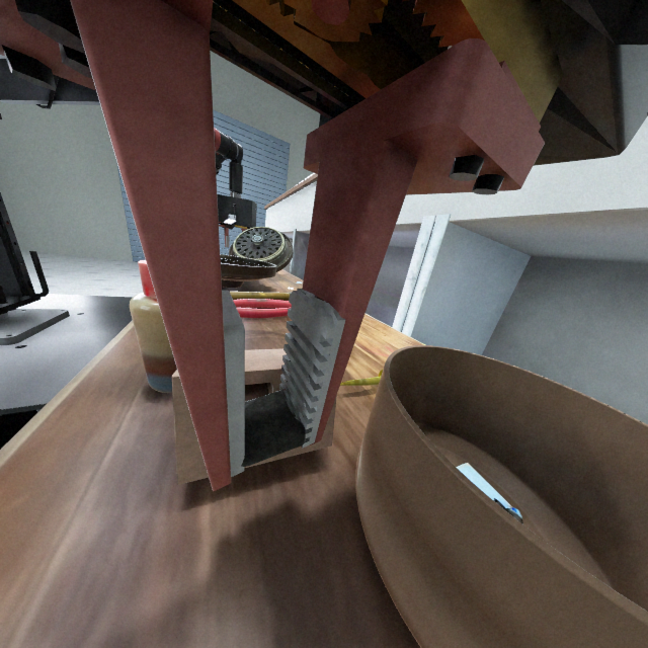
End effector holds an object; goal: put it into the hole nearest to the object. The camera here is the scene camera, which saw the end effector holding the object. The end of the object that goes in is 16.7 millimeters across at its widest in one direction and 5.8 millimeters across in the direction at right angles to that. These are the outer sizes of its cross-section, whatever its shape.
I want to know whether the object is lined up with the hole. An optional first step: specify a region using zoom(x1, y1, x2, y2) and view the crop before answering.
zoom(180, 360, 310, 490)
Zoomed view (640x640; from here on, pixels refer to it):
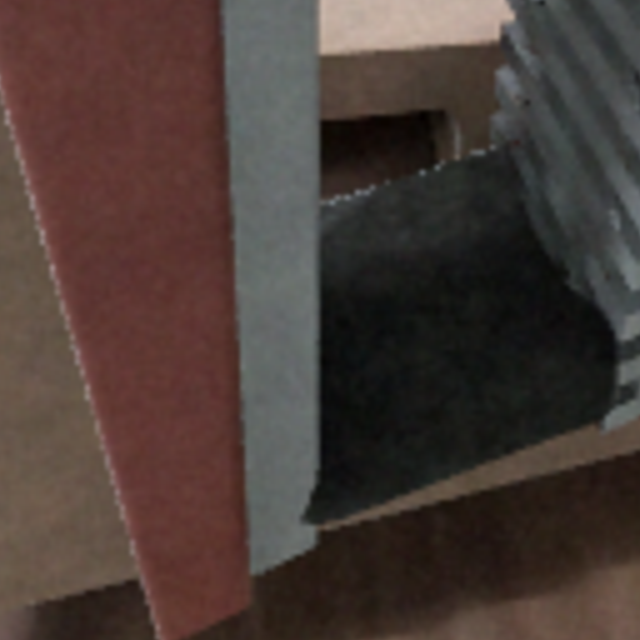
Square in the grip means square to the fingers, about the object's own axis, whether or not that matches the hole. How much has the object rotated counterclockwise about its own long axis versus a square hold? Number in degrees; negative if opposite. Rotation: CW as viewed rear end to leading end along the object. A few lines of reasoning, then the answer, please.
Across its leading end, its midline runs from (267, 227) to (503, 168)
Square in the fingers, that would run from (266, 226) to (503, 169)
So it's rolled about 1° counterclockwise
So: 1
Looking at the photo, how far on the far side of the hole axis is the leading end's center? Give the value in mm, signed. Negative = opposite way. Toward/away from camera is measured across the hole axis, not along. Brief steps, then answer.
Leading end at (391, 196), hole at (348, 156)
Gap along the axis ≈ 10.8 mm
Pushed straight in, it lands at (382, 123)
Its miss has a component of 25.7 px toward the camera
Scale that way ≈ 11.62 px/mm
Offset = 25.7 / 11.62 = 2.2 mm
So: -2.2
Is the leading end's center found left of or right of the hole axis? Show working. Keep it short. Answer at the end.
Leading end at (391, 196), hole at (348, 156)
Gap along the axis ≈ 10.8 mm
Pushed straight in, it lands at (382, 123)
Its miss has a component of 37.1 px right
Scale that way ≈ 13.66 px/mm
Offset = 37.1 / 13.66 = 2.7 mm
So: right
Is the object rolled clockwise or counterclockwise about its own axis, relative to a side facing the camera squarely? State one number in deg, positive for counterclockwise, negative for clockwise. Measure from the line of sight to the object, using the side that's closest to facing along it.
-11
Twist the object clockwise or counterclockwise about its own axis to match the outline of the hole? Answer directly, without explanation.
clockwise
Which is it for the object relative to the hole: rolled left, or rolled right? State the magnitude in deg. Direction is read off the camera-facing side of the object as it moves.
4° left
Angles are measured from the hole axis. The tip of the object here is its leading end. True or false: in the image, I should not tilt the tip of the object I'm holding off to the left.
True
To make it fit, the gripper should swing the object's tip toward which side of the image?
Right
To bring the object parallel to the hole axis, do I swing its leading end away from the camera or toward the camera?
away
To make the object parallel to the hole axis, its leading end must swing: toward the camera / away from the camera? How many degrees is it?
6° away
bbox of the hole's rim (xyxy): [224, 106, 462, 209]
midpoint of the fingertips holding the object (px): (420, 340)
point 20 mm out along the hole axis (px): (357, 323)
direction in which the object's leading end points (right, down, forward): [-0.46, -0.26, 0.85]
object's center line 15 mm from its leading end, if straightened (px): (411, 344)
